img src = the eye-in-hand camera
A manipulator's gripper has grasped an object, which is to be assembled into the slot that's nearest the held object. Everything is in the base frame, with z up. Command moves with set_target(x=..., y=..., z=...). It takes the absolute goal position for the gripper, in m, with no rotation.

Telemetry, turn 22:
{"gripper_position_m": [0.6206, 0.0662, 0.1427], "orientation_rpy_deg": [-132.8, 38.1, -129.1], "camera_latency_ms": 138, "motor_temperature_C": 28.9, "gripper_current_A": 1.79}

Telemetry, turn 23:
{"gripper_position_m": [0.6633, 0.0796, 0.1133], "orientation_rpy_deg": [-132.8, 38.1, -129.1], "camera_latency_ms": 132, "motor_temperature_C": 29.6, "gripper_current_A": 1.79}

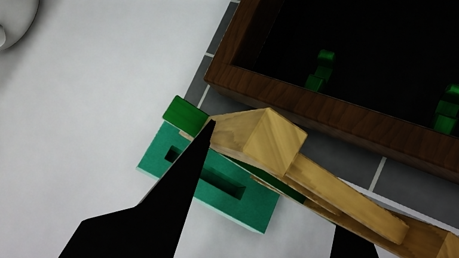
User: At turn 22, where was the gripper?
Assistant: [0.6206, 0.0662, 0.1427]
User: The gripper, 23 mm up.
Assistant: set_target(x=0.6633, y=0.0796, z=0.1363)
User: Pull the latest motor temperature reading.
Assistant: 29.6 C
